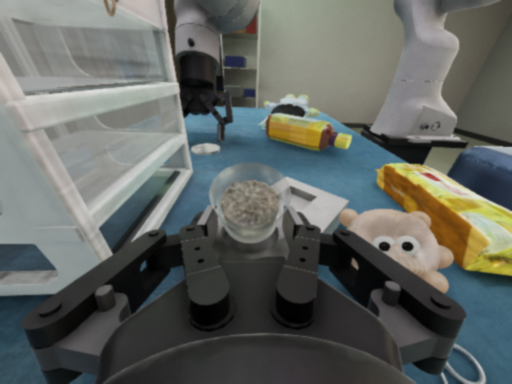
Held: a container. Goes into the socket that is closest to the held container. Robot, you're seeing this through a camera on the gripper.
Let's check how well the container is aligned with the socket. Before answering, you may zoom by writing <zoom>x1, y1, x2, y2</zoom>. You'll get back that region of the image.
<zoom>190, 170, 310, 290</zoom>
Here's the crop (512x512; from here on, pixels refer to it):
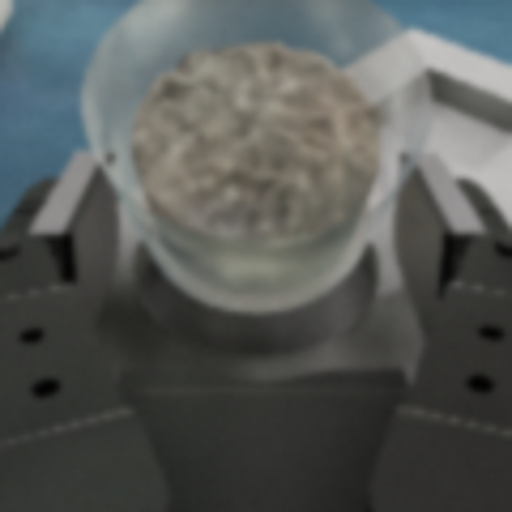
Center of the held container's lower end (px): (256, 208)
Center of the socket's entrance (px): (256, 259)
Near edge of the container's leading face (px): (254, 316)
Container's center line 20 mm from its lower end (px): (257, 154)
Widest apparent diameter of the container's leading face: 228 px
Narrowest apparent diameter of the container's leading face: 196 px
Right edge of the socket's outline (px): (378, 261)
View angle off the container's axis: 31°
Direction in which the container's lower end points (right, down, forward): [-0.03, 0.63, 0.77]
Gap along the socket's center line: 8.3 mm
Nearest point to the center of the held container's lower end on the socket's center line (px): (257, 228)
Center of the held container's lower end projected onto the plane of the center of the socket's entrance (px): (256, 238)
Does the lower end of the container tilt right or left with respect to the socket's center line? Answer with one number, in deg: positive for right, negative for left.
0
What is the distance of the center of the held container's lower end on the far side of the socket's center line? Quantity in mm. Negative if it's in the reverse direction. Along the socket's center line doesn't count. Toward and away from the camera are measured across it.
6.2
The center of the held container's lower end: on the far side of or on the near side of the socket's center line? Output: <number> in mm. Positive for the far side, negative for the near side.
6.2
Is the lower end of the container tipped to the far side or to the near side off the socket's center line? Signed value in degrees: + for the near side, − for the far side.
-19
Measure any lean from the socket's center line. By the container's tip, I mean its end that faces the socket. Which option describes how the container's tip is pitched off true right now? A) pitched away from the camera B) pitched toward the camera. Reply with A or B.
A
